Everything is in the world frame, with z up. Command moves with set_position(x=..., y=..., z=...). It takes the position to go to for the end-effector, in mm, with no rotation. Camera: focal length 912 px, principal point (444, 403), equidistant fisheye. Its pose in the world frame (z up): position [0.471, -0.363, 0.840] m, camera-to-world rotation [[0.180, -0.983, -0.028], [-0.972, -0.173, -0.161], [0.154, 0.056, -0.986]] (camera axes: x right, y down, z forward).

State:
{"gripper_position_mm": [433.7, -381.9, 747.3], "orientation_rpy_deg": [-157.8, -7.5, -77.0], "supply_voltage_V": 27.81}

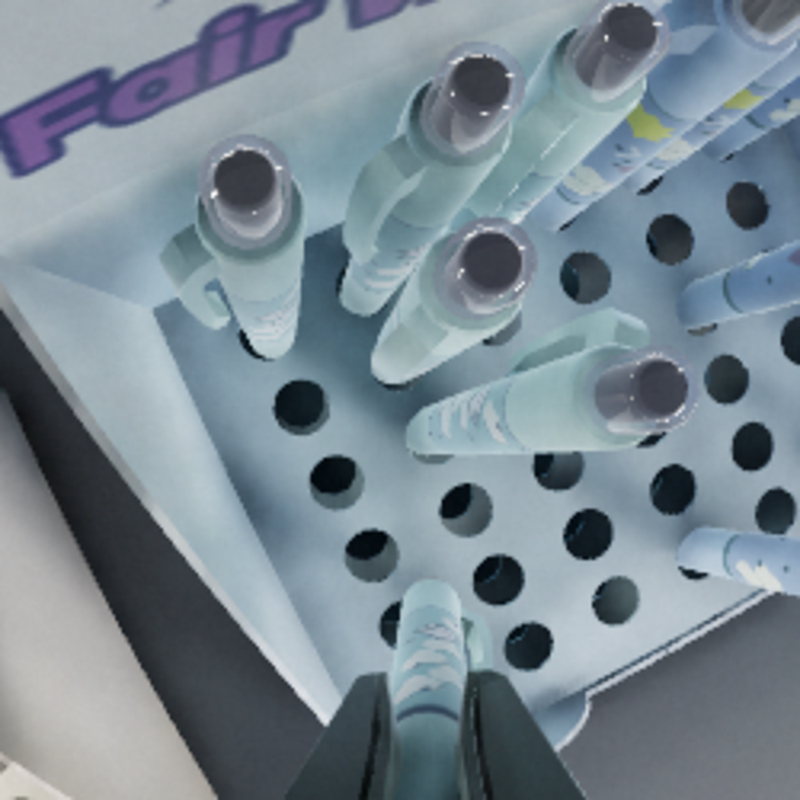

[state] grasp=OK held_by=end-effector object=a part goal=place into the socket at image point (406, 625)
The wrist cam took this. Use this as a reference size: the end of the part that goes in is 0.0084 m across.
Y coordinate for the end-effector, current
-381.9

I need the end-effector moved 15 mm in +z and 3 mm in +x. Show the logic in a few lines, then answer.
Now at [433.7, -381.9, 747.3]
Move by [3.0, 0.0, 15.0]
x: 433.7 + 3.0 = 436.7
y: -381.9 + 0.0 = -381.9
z: 747.3 + 15.0 = 762.3
Final answer: set_position(x=436.7, y=-381.9, z=762.3)
